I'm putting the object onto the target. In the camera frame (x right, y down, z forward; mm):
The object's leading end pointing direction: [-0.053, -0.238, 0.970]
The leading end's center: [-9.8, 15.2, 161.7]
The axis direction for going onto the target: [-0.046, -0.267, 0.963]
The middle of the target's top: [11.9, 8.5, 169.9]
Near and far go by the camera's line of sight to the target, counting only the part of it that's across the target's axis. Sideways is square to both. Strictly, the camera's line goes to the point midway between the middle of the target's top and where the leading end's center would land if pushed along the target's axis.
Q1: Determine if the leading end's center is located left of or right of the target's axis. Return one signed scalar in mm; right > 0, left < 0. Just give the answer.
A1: -22.5
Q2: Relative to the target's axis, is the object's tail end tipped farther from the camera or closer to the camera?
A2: closer
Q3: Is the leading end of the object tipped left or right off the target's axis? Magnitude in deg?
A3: 0.6 degrees left
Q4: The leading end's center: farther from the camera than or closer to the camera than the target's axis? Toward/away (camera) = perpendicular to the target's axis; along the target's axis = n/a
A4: farther
